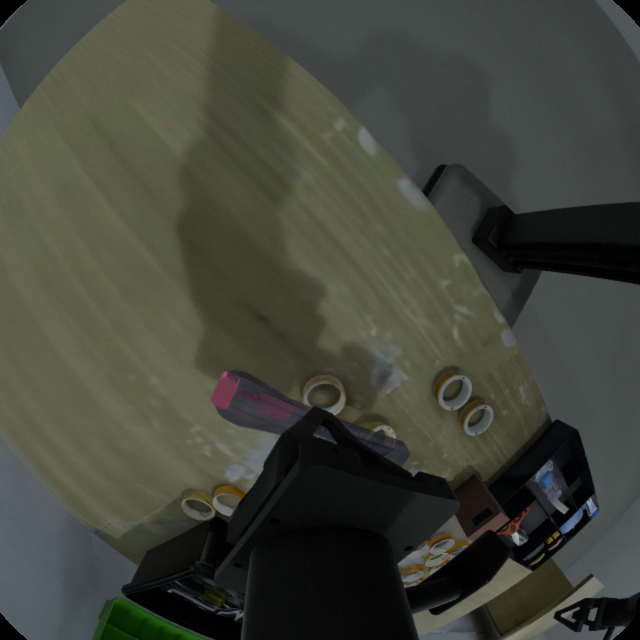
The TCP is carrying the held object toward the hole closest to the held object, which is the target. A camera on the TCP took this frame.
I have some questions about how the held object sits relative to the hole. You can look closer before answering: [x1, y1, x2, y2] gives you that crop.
[330, 340, 560, 570]
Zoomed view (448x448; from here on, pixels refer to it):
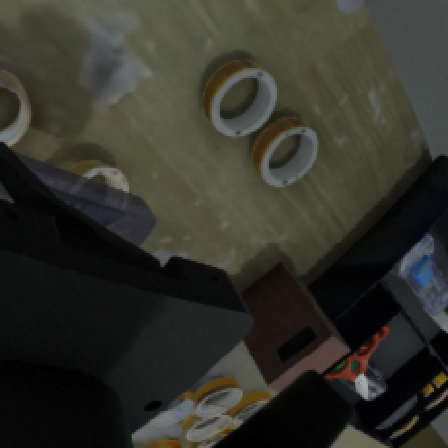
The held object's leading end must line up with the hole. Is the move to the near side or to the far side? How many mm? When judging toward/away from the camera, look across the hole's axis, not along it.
0.3 mm to the far side
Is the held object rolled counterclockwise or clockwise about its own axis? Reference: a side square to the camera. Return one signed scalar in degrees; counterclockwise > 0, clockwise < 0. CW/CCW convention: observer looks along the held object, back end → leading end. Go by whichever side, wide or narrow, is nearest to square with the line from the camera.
-30.2
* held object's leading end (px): (144, 229)
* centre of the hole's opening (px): (296, 344)
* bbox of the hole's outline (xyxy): [275, 324, 317, 363]
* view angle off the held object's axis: 53.4°
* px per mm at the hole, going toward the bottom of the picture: 1.9
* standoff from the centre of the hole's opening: 148.4 mm
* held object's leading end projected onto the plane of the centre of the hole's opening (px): (296, 344)
